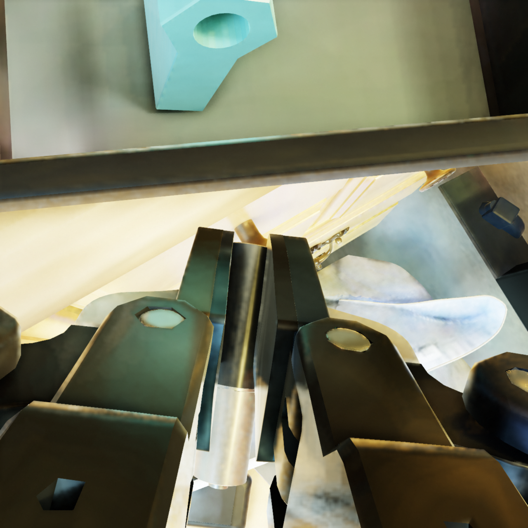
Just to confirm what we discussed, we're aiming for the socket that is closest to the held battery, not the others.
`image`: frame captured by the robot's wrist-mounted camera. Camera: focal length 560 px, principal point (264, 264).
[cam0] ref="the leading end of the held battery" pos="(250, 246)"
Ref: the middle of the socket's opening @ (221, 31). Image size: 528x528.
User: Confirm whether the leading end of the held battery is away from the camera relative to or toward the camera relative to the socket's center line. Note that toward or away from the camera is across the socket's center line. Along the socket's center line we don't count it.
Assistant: Toward
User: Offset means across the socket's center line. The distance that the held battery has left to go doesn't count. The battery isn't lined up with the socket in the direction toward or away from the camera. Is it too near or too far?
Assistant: Too near
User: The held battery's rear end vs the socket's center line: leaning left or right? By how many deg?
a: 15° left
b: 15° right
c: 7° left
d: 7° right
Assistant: a
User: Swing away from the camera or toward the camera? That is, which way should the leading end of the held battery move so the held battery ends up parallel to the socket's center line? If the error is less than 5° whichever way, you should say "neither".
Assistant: neither
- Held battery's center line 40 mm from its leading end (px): (220, 462)
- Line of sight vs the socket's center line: 59°
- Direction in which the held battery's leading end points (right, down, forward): [0.13, -0.98, 0.12]
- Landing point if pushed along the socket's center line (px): (220, 20)
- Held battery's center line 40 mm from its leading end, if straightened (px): (279, 463)
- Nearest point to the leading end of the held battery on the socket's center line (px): (250, 250)
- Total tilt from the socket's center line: 15°
